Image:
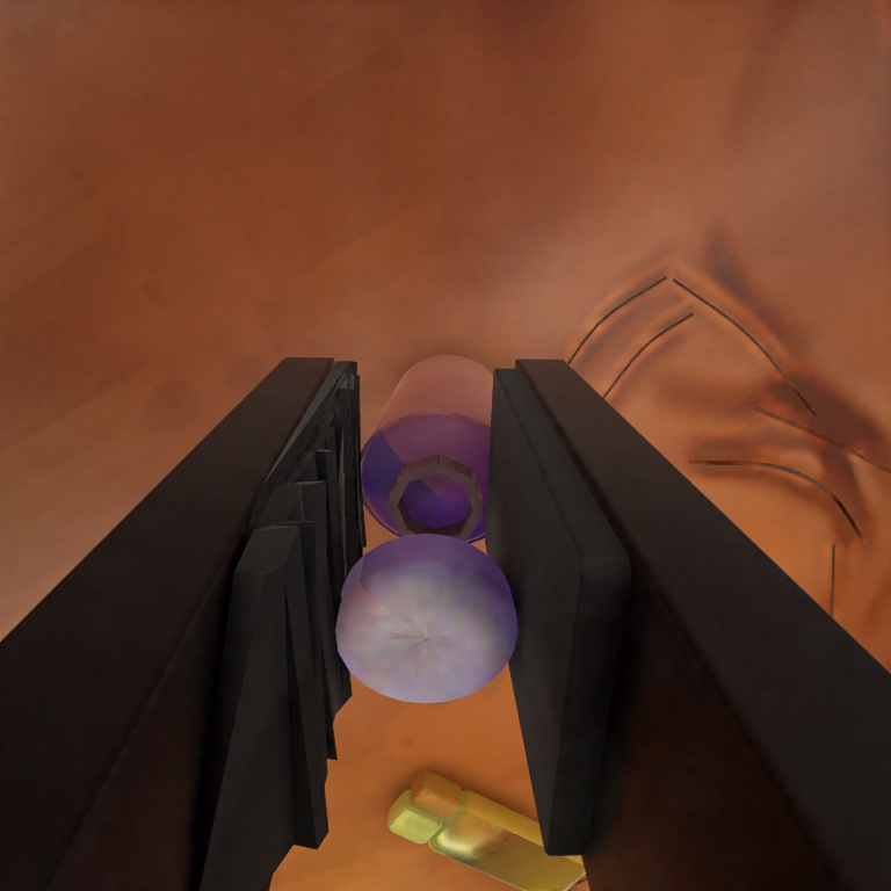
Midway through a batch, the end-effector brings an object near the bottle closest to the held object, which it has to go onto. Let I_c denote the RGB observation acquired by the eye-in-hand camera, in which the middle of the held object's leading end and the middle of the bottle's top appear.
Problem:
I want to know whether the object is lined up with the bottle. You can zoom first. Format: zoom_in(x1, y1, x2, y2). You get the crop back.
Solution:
zoom_in(270, 390, 570, 690)
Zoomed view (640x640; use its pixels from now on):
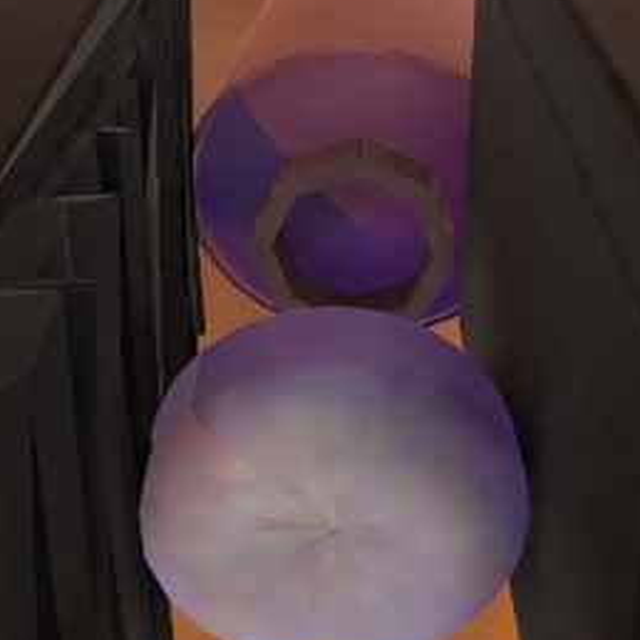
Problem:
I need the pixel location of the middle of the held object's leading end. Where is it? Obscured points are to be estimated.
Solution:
[334, 442]
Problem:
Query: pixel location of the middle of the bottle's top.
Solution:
[352, 252]
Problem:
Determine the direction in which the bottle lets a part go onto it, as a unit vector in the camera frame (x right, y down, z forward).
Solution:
[0.05, -0.35, 0.94]
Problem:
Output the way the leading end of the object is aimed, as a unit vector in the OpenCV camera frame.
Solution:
[-0.04, -0.28, 0.96]
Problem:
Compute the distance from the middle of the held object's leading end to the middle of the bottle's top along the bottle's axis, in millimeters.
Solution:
21.0 mm
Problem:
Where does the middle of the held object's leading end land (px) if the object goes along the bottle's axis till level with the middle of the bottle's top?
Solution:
[359, 255]
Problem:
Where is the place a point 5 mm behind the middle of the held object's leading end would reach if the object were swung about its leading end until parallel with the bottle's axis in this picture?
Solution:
[325, 506]
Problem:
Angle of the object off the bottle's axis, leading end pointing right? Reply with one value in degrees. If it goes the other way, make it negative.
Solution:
-5
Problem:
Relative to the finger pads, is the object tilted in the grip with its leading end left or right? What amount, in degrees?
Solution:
0°
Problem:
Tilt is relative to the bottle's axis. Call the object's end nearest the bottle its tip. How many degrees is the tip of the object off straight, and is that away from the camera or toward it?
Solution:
4°, away from the camera
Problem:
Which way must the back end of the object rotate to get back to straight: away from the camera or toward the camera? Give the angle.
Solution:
Away from the camera, 4°
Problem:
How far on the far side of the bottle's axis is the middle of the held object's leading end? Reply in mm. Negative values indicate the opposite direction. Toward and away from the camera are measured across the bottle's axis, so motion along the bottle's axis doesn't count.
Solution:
0.1
